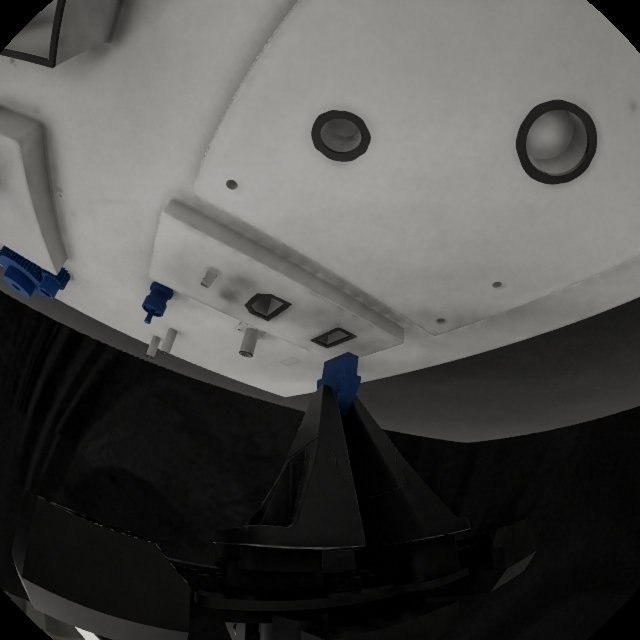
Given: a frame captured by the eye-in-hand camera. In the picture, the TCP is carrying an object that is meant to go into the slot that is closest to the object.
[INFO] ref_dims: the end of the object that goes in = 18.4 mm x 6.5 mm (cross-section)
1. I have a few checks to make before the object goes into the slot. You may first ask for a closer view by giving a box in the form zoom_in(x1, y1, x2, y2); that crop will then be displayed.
zoom_in(280, 330, 380, 430)
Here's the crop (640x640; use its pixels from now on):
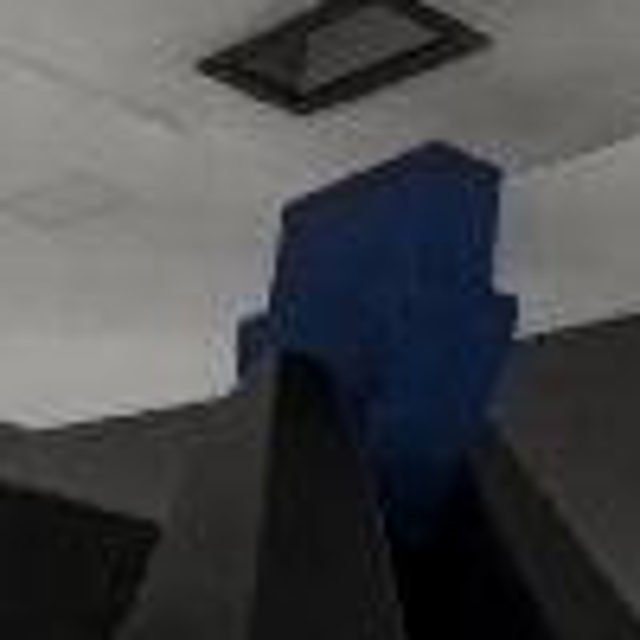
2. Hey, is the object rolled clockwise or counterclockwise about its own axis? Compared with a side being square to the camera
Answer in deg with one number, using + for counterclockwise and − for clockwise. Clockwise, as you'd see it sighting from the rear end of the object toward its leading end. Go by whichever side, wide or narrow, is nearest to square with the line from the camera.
-35.8
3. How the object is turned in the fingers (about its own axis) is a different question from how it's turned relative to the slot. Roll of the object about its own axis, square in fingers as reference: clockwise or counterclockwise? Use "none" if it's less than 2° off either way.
clockwise
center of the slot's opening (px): (336,55)
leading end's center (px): (389,187)
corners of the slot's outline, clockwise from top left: (224,69), (378,1), (457,40), (298,102)
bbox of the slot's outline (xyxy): [224, 1, 457, 102]
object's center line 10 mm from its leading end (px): (373,313)
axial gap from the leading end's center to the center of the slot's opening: 10.0 mm
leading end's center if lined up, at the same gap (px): (316,175)
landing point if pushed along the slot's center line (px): (407,66)
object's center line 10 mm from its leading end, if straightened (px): (370,314)
